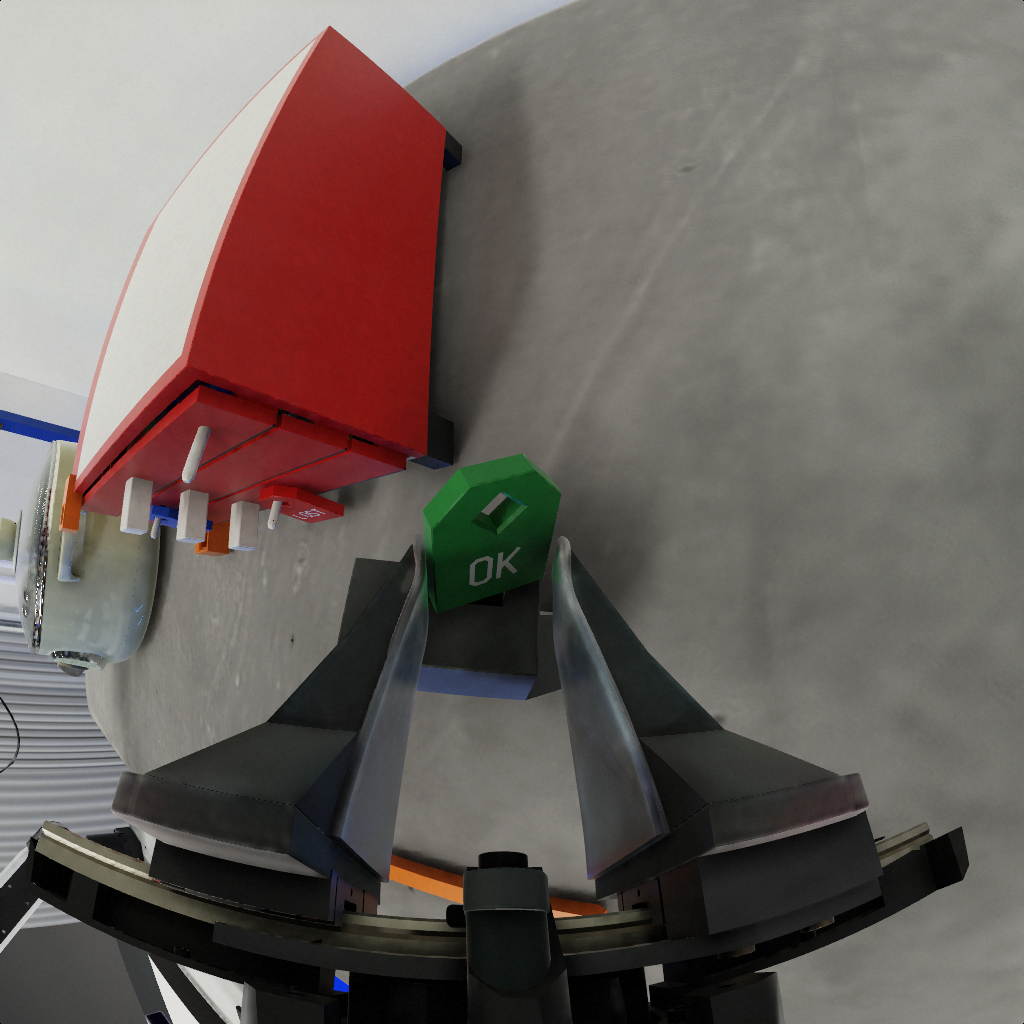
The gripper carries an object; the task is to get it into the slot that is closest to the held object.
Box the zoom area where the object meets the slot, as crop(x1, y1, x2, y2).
crop(270, 390, 580, 700)
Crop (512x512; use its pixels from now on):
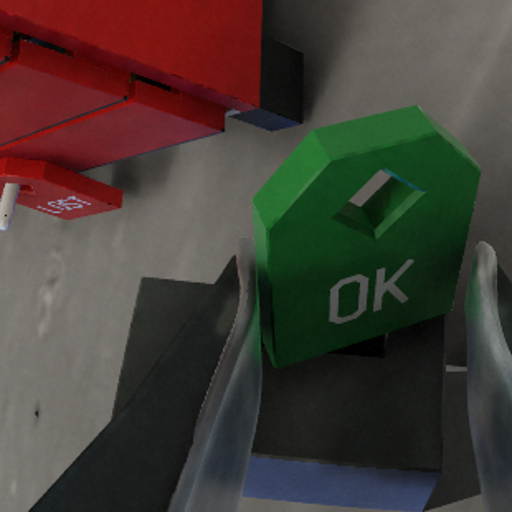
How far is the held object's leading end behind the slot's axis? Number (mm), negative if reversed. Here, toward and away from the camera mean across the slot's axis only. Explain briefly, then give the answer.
Leading end at [359, 326], slot at [291, 329]
Gap along the axis ≈ 5.3 mm
Pushed straight in, it lands at [357, 339]
Its miss has a component of 10.2 px toward the viewer
Scale that way ≈ 5.63 px/mm
Offset = 10.2 / 5.63 = 1.8 mm
So: -1.8
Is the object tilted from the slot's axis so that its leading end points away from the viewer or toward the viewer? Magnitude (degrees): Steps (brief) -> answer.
If it were straight, the object would be seen about 25° from end-on
It's seen about 36° from end-on
Its rear end leans 36 - 25 = 11° away from the viewer, so its leading end points toward the viewer
So: toward, 11°
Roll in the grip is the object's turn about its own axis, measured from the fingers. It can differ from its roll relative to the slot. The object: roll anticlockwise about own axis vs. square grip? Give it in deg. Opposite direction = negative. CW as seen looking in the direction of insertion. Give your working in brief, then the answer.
Across its leading end, its midline runs from [268, 354] to [444, 298]
Square in the fingers, that would run from [262, 322] to [454, 328]
So it's rolled about 24° anticlockwise
So: +24
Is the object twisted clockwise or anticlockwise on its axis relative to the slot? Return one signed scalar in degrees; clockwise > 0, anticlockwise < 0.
-28
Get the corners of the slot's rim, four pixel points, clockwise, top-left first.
[201, 300], [388, 318], [385, 358], [194, 339]
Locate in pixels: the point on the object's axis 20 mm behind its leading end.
[365, 240]
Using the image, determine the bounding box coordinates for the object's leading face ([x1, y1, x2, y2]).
[261, 284, 452, 370]
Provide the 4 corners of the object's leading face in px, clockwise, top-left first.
[261, 339], [435, 284], [452, 311], [275, 370]
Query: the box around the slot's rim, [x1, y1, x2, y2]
[194, 300, 388, 358]
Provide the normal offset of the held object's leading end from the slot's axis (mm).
10.8 mm
